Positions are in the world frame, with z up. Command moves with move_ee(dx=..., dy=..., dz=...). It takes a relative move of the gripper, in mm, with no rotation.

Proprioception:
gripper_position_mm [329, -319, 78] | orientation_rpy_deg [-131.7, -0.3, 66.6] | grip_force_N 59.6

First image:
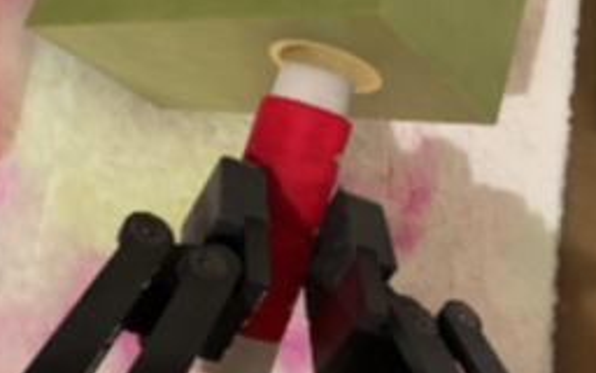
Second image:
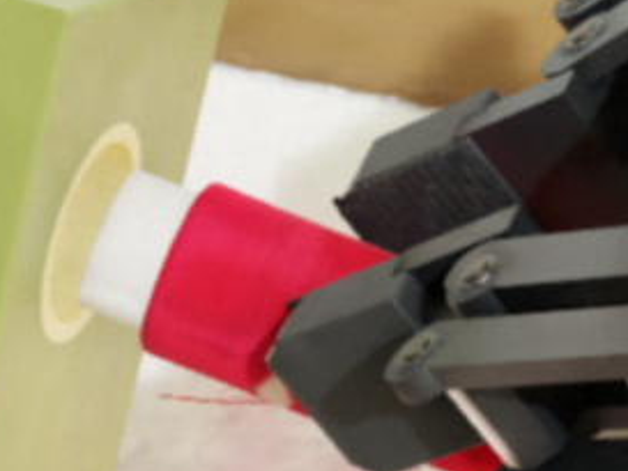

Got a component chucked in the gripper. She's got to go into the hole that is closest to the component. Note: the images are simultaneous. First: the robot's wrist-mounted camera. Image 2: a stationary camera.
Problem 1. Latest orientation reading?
[-131.7, -0.3, 66.6]
